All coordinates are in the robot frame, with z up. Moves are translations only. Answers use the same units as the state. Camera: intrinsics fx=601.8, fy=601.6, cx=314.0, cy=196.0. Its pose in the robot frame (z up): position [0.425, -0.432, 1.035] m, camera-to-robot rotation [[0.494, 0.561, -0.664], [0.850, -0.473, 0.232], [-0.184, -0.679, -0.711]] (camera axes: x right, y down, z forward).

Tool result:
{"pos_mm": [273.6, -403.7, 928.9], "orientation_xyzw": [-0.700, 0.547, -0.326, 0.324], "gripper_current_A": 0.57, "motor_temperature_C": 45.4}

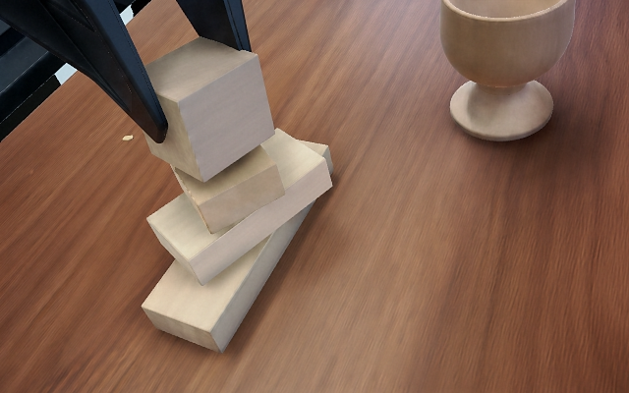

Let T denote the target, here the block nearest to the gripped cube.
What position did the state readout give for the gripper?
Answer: [273.6, -403.7, 928.9]
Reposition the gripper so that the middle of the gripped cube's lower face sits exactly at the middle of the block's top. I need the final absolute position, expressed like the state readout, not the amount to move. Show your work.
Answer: Now at [273.6, -403.7, 928.9]
Move by [-0.4, 0.0, -6.9]
x: 273.6 - 0.4 = 273.2
y: -403.7 + 0.0 = -403.7
z: 928.9 - 6.9 = 922.0
So: [273.2, -403.7, 922.0]
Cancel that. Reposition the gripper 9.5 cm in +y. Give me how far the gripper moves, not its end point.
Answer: [0.0, 95.0, 0.0]
